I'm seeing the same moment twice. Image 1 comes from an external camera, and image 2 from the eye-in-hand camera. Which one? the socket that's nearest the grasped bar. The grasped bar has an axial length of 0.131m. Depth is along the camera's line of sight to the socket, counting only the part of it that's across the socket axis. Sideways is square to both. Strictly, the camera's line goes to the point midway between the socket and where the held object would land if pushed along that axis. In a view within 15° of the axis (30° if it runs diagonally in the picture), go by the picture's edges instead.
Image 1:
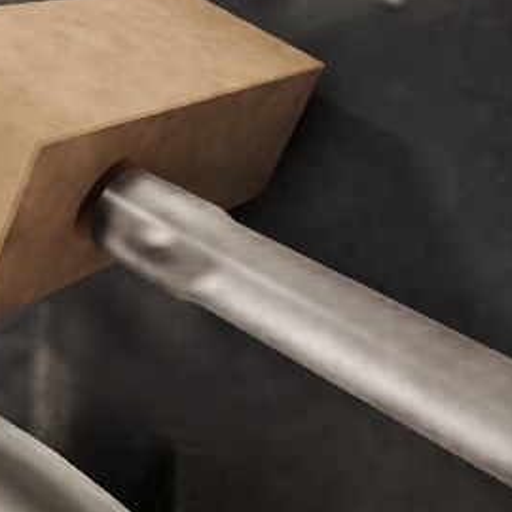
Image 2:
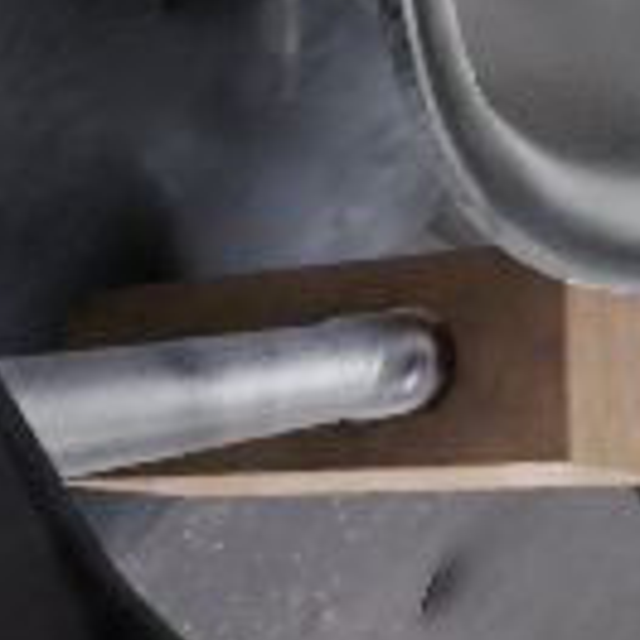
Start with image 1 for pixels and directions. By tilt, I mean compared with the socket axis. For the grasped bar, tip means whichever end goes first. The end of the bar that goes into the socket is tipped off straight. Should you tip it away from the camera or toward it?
toward
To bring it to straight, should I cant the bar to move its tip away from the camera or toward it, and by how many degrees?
Tip toward the camera, 12°
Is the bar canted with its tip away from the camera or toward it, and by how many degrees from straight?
Tip away from the camera, 12°
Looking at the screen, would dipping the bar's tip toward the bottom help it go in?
No
